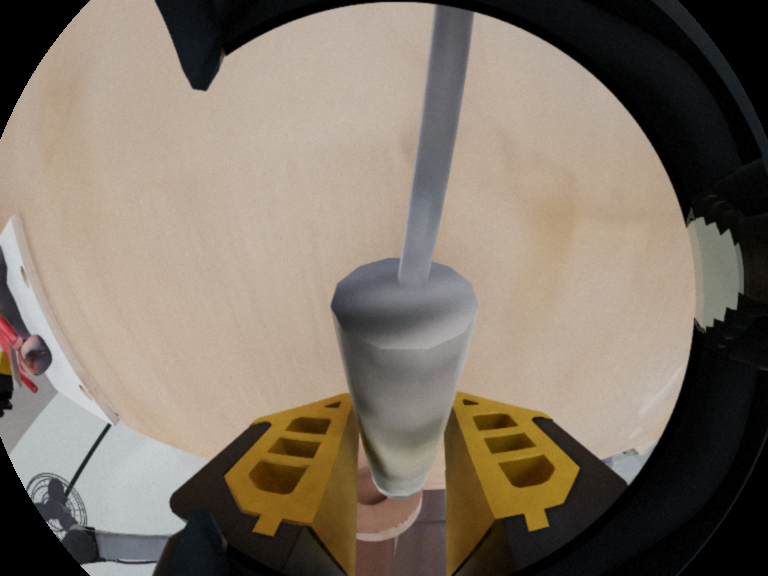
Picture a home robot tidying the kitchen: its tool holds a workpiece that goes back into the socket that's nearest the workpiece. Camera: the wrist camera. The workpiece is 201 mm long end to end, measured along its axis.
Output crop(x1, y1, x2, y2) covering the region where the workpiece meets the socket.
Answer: crop(240, 326, 490, 576)
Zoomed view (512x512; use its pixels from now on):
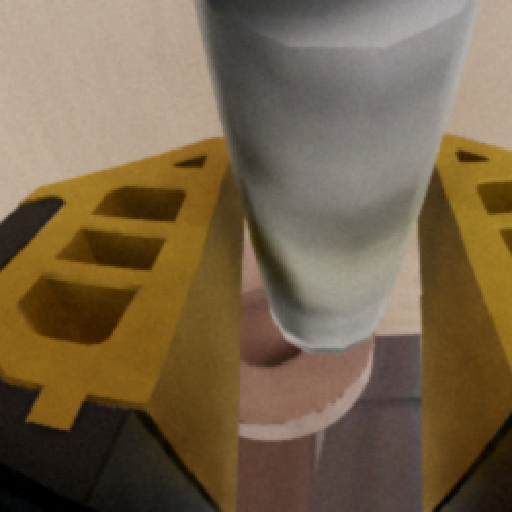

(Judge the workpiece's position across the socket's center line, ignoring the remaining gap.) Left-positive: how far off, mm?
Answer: -17 mm

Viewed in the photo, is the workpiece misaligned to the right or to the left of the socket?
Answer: Right
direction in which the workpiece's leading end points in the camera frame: [0.02, 0.80, 0.60]

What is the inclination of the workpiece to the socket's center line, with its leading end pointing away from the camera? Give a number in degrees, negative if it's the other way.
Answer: 10

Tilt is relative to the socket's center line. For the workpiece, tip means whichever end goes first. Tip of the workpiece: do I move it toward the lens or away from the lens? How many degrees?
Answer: Toward the lens, 10°
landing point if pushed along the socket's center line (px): (330, 348)

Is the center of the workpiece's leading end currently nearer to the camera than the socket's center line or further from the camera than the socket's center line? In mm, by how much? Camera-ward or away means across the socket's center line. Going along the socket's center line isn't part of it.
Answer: 11 mm nearer

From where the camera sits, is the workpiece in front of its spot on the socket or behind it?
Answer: in front

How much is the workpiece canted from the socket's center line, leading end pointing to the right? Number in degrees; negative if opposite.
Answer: -1

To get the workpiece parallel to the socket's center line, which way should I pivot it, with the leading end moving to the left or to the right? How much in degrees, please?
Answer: 1 deg right
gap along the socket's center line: 32 mm
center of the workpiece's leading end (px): (327, 305)
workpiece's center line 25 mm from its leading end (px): (330, 274)
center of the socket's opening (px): (265, 326)
